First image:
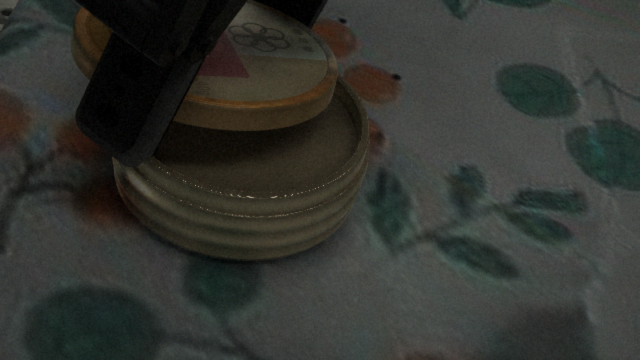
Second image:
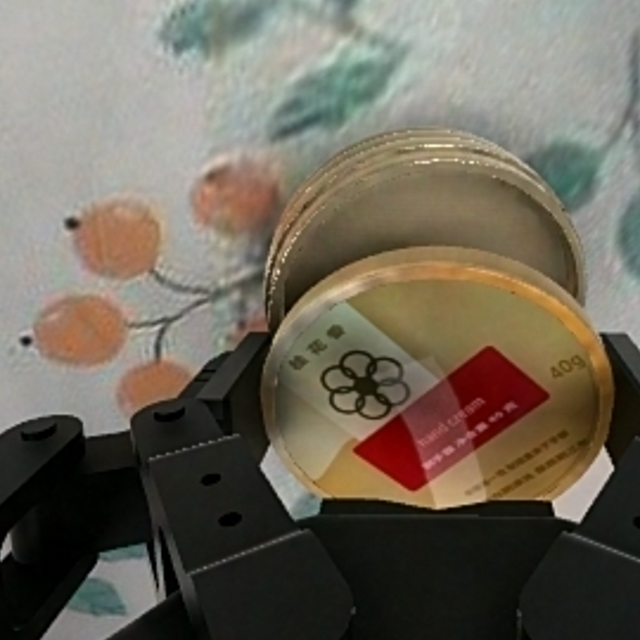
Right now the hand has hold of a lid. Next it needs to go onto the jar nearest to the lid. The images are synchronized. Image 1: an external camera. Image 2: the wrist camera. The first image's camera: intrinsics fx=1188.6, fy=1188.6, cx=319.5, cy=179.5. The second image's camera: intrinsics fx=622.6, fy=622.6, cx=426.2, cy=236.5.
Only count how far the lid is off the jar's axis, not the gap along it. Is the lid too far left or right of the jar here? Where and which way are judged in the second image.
left
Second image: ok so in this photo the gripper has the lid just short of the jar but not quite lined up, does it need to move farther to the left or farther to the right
farther to the right
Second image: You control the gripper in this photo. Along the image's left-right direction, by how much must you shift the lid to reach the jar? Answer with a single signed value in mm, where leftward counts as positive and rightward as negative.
-5.2 mm
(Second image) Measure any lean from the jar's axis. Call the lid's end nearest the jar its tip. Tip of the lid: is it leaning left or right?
Right.
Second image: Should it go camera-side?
Yes.
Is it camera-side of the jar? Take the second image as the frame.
No.
